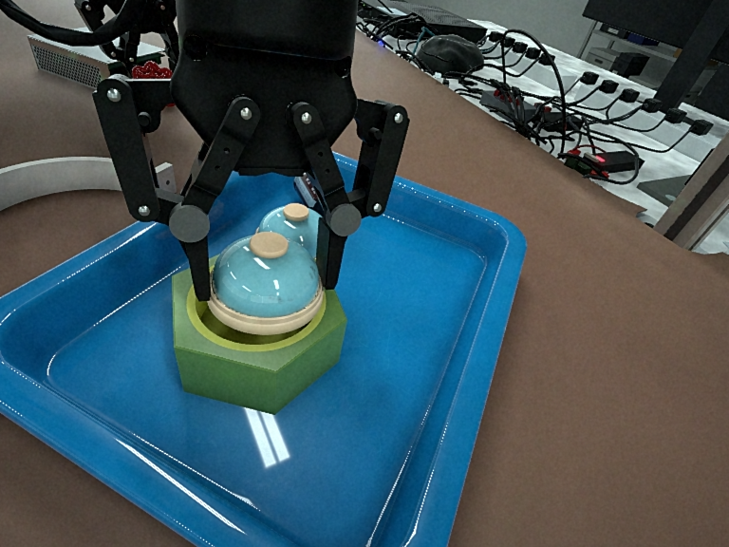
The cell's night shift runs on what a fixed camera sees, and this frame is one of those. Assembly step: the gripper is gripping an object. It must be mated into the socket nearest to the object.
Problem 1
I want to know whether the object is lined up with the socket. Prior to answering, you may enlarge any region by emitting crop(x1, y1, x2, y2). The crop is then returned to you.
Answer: crop(140, 170, 420, 450)
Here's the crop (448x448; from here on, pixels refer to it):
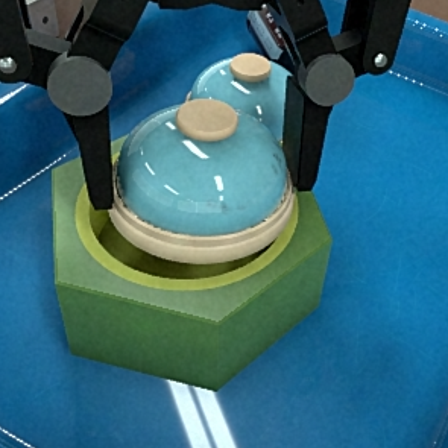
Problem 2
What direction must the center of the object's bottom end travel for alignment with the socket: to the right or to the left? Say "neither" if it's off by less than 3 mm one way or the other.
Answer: Left
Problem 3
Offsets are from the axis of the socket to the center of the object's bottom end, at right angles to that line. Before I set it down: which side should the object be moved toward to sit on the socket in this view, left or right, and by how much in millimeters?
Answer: Left, 4 millimeters
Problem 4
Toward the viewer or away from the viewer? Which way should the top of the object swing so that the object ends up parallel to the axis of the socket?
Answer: Toward
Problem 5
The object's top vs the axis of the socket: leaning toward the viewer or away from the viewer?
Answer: Away
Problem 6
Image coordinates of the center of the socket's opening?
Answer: (191, 203)
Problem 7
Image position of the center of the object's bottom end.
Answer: (202, 199)
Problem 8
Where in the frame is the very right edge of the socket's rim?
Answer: (286, 202)
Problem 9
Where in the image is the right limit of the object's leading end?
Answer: (291, 201)
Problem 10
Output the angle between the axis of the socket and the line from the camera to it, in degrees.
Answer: 44
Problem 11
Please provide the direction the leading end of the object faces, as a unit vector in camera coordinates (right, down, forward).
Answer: [-0.19, 0.78, 0.60]
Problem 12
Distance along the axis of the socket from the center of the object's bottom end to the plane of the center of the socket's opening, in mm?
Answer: 2 mm
